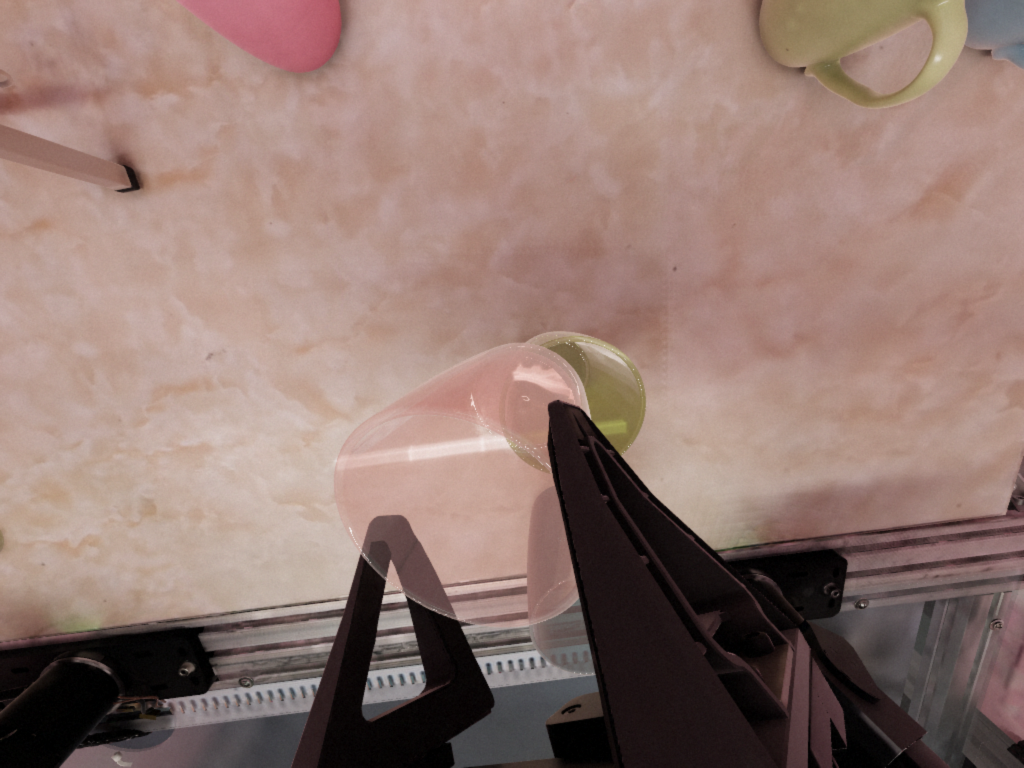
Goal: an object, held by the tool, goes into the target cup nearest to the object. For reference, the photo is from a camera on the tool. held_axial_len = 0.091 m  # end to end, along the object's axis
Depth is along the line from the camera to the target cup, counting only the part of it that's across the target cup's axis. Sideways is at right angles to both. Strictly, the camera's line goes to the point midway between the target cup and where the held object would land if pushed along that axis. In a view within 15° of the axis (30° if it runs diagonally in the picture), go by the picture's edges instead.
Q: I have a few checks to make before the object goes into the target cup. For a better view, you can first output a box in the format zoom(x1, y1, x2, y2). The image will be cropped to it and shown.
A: zoom(300, 200, 770, 670)
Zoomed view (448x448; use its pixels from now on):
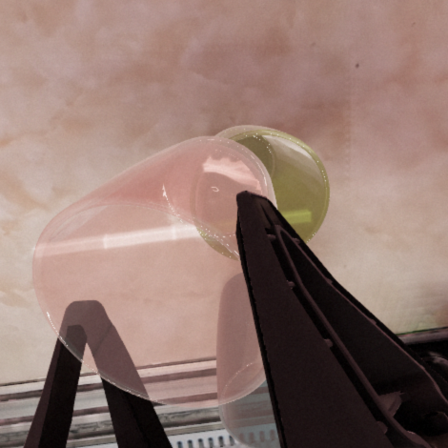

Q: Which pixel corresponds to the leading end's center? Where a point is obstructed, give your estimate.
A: (214, 190)

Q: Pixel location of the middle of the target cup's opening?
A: (260, 200)

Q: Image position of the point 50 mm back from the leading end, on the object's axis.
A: (185, 243)

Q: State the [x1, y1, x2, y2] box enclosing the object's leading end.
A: [161, 135, 273, 238]

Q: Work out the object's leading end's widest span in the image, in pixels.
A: 115 px

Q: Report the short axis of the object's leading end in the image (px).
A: 100 px

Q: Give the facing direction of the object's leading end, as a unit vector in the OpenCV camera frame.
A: [0.27, -0.40, 0.88]

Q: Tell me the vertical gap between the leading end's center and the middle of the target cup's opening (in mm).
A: 16.2 mm

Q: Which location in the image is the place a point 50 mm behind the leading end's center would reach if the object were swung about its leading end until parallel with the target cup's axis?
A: (224, 229)

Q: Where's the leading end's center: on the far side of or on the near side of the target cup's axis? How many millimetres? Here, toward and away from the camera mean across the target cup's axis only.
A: Near side, 22.4 mm

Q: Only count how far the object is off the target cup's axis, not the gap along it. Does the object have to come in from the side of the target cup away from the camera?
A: No

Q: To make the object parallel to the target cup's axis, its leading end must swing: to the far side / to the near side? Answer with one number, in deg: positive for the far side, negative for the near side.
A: 1

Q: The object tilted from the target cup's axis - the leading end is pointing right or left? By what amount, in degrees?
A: Right, 20 degrees

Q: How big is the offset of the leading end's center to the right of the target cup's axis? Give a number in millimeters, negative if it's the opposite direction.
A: -21.1
